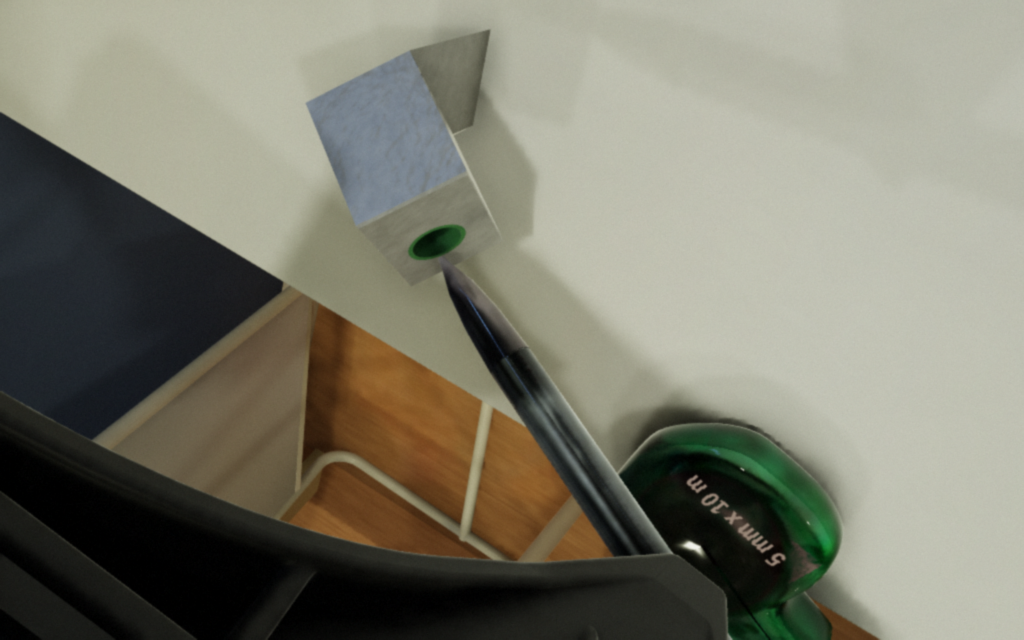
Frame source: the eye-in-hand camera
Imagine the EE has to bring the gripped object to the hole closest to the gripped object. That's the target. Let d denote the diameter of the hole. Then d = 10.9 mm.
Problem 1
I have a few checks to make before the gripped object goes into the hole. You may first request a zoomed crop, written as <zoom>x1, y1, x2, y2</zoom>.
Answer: <zoom>330, 190, 580, 440</zoom>
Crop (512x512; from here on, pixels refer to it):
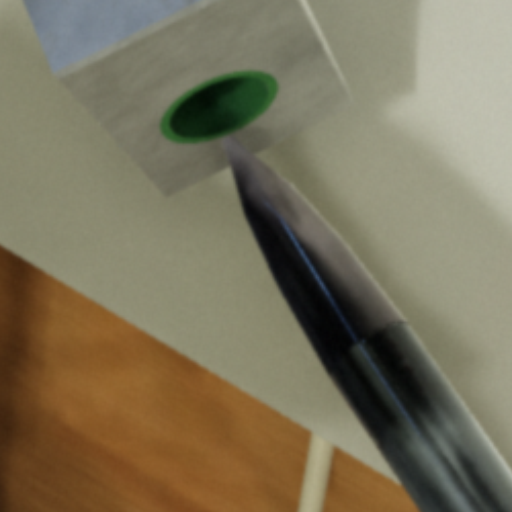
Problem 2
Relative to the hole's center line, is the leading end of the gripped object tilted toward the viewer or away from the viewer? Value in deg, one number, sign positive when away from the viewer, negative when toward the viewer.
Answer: 1
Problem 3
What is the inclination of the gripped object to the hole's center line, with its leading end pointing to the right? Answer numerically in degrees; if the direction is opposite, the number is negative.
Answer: -9
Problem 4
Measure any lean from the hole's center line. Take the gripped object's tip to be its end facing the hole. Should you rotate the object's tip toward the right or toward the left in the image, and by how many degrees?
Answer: Toward the right, 9°
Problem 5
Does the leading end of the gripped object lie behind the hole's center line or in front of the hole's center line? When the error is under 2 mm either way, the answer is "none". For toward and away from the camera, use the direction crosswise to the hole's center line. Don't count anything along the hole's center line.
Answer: In front
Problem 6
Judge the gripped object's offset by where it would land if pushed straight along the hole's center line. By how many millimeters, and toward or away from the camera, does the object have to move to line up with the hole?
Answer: 3.7 mm away from the camera.
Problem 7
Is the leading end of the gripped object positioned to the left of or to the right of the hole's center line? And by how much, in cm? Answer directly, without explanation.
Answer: Left, 0.06 cm
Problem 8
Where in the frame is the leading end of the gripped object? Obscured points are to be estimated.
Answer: [227, 139]
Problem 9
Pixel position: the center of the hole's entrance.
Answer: [219, 107]
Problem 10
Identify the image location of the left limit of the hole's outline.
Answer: [170, 129]
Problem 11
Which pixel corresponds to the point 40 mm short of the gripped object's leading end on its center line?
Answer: [451, 467]
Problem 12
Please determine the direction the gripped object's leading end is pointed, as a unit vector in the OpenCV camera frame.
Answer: [-0.54, -0.77, 0.34]
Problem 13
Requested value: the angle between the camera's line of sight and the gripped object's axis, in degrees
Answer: 64 deg
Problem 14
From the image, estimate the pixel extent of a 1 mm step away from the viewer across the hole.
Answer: 4.5
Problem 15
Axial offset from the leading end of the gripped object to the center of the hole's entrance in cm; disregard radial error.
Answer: 0.54 cm
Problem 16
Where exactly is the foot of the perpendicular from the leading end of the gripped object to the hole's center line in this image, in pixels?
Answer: [239, 152]
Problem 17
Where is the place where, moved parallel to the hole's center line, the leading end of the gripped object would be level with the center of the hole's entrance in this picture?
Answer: [207, 94]
